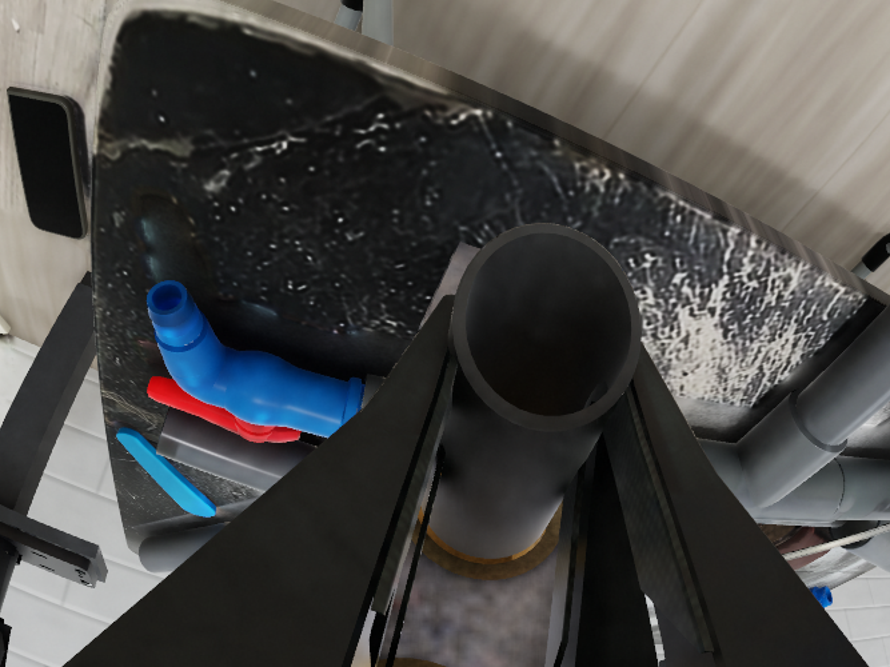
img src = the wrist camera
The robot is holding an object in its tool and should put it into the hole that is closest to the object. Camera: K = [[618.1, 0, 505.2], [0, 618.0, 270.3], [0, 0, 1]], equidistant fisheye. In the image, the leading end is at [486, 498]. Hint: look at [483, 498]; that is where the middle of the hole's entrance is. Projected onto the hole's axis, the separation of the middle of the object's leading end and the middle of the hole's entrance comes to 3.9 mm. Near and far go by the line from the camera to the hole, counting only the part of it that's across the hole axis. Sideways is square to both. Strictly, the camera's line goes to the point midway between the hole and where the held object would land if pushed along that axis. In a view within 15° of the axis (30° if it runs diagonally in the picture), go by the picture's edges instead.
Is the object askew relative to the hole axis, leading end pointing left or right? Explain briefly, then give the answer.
Leading end at [486, 498]
50 mm back along its center line: [545, 336]
If it were straight, that would be at [567, 344]
The difference has a component of 23.5 px left
At about 7.17 px/mm, that's 23.5 / 7.17 = 3.3 mm
Its tail end leans asin(3.3 / 50) = 4° that way, so its leading end points right
Answer: Right

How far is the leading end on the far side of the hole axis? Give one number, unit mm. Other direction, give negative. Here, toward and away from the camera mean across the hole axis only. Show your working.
Leading end at [486, 498], hole at [483, 498]
Gap along the axis ≈ 3.9 mm
Pushed straight in, it lands at [482, 506]
Its miss has a component of 7.2 px towards the camera
Scale that way ≈ 4.18 px/mm
Offset = 7.2 / 4.18 = 1.7 mm
Answer: -1.7

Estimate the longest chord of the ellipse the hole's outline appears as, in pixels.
140 px

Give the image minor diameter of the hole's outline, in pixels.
121 px

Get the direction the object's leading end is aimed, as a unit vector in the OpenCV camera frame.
[-0.19, 0.73, 0.66]

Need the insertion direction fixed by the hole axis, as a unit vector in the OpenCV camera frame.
[-0.25, 0.71, 0.66]
